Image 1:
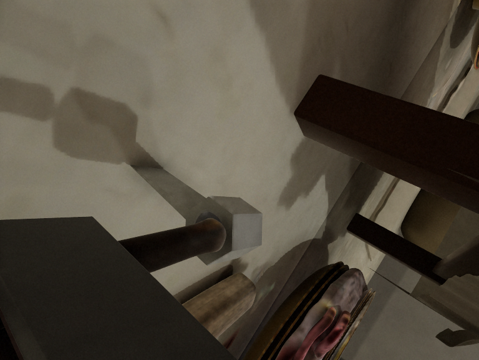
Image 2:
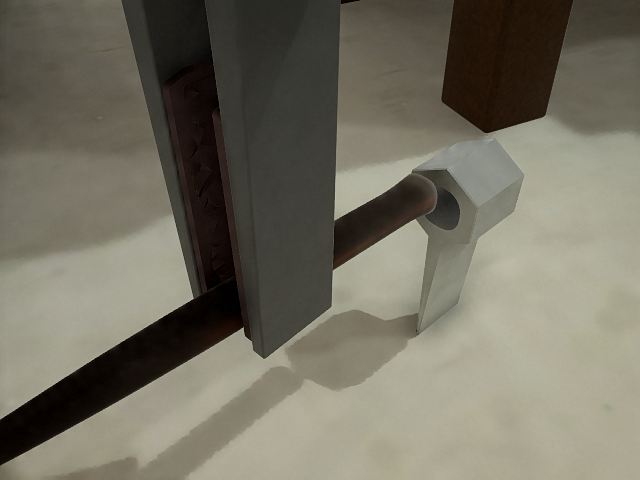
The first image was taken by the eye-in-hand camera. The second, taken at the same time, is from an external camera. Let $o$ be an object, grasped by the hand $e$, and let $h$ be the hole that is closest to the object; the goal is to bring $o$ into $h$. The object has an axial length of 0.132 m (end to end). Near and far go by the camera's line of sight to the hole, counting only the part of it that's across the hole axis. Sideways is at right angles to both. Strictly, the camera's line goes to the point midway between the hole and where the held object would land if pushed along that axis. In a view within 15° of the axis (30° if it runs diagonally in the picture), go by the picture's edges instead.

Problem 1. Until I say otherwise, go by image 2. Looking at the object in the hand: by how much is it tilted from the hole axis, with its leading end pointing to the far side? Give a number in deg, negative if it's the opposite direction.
6
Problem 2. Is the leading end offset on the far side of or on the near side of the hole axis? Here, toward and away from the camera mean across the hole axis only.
near side
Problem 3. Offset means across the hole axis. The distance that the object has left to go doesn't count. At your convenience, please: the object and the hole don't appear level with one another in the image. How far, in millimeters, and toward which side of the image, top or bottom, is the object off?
Toward the top, 6.2 mm
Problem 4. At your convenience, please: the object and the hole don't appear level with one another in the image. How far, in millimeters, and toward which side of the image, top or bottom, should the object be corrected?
Toward the bottom, 6.2 mm
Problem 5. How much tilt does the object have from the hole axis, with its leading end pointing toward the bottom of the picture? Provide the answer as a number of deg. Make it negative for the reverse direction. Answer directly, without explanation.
1
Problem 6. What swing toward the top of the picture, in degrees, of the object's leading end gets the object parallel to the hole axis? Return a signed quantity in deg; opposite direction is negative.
1
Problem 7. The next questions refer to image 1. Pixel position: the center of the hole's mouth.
(207, 230)
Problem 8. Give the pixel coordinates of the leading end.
(214, 234)
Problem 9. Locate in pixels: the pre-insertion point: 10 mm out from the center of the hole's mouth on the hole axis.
(190, 232)
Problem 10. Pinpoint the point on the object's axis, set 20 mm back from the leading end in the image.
(177, 245)
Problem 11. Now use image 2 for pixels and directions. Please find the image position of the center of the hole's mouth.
(439, 207)
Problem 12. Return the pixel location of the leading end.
(422, 191)
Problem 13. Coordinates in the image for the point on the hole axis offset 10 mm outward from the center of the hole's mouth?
(416, 222)
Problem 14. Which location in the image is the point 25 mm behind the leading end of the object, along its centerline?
(364, 226)
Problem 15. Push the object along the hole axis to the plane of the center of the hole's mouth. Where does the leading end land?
(434, 184)
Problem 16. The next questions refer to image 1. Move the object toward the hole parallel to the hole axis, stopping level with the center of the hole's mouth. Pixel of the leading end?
(222, 233)
